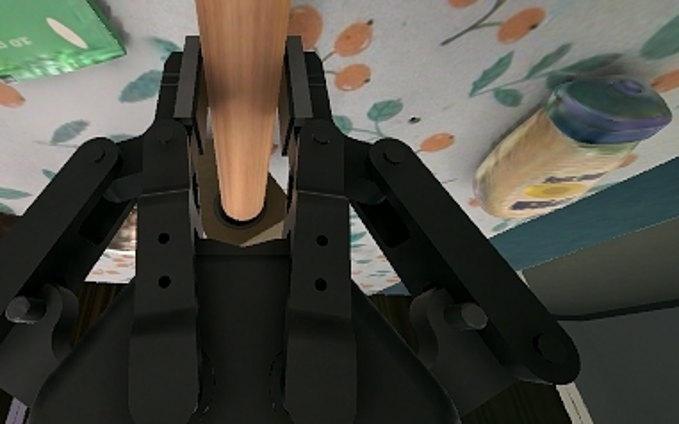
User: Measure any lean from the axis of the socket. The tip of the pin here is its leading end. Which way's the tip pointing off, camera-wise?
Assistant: Away from the camera.
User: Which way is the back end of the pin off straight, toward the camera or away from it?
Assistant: Toward the camera, by 2°.
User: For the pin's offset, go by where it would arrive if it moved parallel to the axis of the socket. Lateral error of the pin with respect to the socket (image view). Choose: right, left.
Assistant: Right
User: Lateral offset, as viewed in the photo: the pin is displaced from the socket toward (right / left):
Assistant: Right
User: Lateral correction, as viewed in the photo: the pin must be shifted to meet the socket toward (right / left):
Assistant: Left
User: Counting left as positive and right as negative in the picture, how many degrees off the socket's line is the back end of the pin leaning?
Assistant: -2°
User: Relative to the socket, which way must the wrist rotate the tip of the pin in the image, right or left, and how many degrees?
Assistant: Right, 2 degrees
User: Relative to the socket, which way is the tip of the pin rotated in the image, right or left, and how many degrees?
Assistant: Left, 2 degrees
